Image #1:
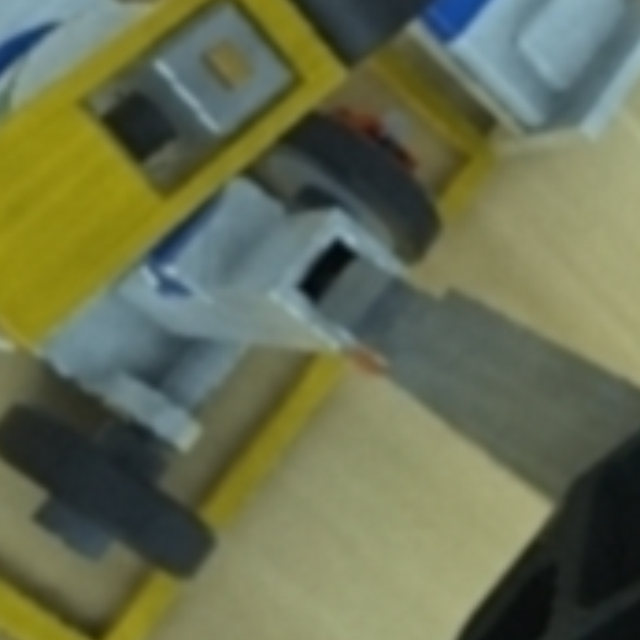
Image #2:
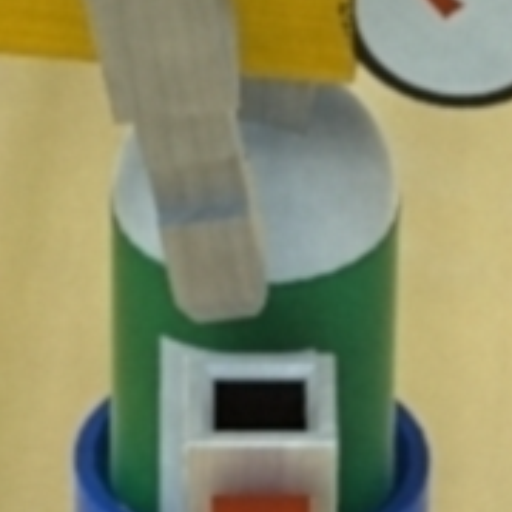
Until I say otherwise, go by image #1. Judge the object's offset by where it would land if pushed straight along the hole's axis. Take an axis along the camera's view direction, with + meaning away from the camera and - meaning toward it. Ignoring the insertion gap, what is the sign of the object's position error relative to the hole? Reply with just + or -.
-

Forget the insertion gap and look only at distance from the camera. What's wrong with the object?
Too close to the camera.

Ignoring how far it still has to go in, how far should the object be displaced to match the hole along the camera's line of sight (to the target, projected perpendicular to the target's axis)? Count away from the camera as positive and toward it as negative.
+3.0 mm

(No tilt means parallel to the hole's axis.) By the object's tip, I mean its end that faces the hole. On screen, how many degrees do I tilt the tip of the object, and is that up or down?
13°, down

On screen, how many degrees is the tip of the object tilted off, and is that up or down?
13°, up

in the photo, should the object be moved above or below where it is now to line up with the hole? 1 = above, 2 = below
1

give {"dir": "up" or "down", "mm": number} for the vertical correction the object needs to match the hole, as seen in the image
{"dir": "up", "mm": 2.0}

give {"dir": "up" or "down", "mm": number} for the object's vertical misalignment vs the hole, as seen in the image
{"dir": "down", "mm": 2.0}
